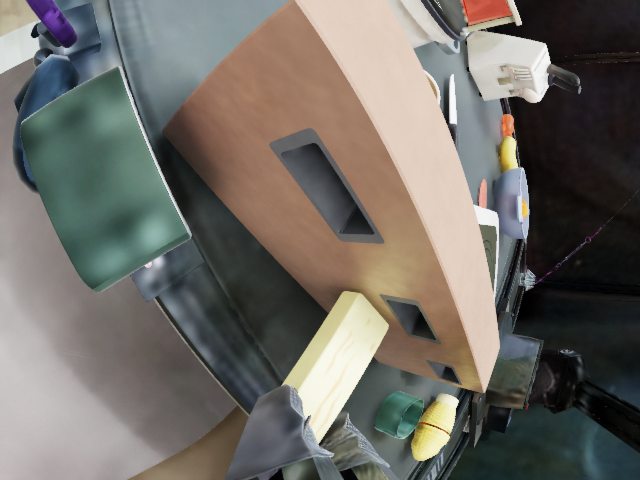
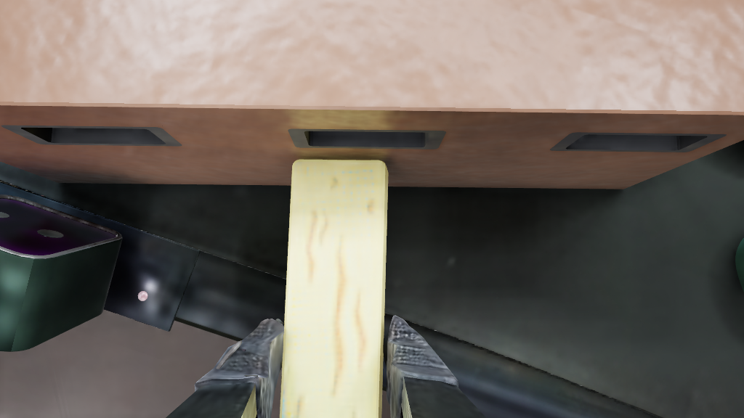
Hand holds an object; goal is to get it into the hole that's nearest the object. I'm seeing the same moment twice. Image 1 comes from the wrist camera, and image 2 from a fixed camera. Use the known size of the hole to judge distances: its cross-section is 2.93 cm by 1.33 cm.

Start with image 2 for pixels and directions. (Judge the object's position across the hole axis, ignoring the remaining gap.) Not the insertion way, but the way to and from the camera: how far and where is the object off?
18.1 mm too far from the camera

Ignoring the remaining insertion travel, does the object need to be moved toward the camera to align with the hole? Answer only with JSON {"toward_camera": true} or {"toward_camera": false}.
{"toward_camera": true}

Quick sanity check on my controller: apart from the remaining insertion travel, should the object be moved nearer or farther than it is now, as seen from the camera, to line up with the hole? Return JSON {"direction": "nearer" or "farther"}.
{"direction": "nearer"}

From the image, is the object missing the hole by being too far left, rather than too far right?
Yes

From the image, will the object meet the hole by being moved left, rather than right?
No
